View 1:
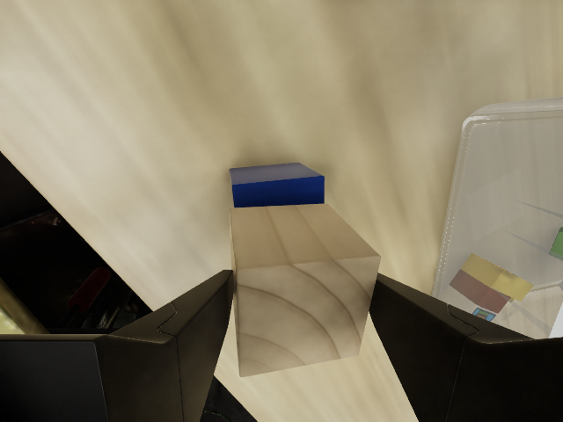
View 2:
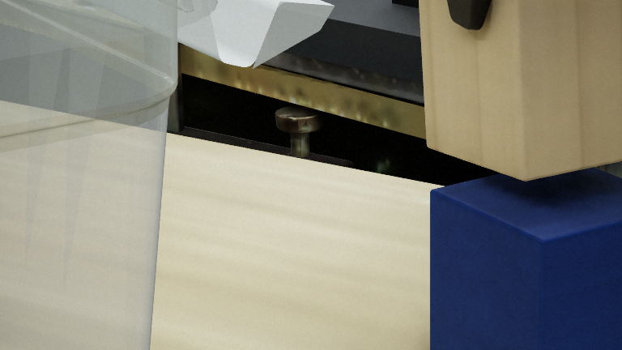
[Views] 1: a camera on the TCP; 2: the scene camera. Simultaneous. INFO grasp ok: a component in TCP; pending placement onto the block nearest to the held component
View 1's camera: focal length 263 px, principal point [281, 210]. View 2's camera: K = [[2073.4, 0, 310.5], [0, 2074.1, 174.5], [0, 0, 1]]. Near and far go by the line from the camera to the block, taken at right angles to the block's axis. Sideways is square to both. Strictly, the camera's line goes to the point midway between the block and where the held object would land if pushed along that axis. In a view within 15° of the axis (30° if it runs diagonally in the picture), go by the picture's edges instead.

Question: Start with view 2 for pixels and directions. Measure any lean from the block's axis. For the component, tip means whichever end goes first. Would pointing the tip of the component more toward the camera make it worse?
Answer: Yes
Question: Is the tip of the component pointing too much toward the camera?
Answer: Yes
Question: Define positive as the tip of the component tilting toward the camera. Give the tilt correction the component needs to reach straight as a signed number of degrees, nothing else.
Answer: -4
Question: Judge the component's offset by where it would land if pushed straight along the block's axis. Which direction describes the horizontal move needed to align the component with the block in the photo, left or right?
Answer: Right
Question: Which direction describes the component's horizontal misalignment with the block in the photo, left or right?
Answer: Left
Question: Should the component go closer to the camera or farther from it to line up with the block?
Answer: Closer
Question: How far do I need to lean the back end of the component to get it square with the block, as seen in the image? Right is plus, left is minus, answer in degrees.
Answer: 3°
